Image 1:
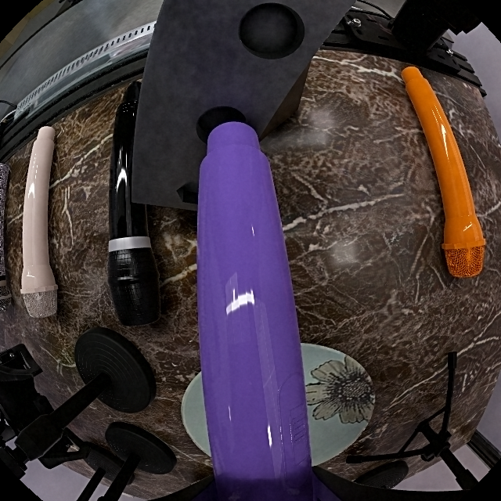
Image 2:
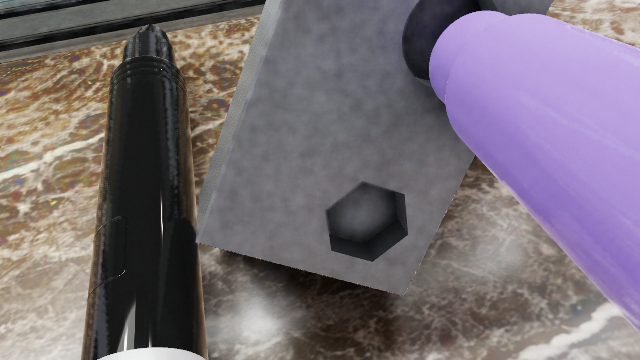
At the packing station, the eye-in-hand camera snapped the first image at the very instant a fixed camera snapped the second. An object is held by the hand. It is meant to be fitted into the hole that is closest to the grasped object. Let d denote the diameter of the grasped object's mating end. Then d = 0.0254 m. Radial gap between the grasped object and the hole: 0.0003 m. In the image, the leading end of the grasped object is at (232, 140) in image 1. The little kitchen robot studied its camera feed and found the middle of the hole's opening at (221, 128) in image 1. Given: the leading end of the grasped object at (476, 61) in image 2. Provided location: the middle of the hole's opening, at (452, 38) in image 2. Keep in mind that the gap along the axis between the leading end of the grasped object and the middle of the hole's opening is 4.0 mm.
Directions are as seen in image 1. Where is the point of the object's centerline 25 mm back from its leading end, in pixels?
(235, 176)
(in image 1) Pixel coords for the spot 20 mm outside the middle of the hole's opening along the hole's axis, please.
(222, 152)
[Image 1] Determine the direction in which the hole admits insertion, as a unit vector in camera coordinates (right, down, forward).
[-0.10, -0.90, 0.42]
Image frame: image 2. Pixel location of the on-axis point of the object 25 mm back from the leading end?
(523, 93)
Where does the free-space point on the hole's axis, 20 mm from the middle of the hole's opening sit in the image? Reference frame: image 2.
(486, 53)
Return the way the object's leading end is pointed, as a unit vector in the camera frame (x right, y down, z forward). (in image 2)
[-0.15, -0.45, 0.88]
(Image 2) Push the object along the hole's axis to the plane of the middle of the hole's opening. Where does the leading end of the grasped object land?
(469, 58)
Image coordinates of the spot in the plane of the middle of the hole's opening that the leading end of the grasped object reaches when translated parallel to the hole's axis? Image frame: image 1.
(232, 135)
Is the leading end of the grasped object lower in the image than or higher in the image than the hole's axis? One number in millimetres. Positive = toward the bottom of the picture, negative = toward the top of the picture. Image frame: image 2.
+3
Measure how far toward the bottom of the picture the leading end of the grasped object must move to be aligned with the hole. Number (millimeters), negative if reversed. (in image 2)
-3
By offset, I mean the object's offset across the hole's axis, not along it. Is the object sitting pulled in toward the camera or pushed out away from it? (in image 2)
Pushed out away from the camera, 7 mm.
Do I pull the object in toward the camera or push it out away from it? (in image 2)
Pull it in toward the camera, 7 mm.
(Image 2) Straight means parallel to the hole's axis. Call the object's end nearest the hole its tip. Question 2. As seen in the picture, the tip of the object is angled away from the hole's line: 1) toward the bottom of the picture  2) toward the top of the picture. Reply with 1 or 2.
2
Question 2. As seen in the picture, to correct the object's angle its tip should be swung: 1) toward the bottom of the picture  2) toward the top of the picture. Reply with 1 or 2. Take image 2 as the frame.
1
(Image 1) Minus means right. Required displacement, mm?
5 mm
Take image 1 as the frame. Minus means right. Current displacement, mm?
-5 mm
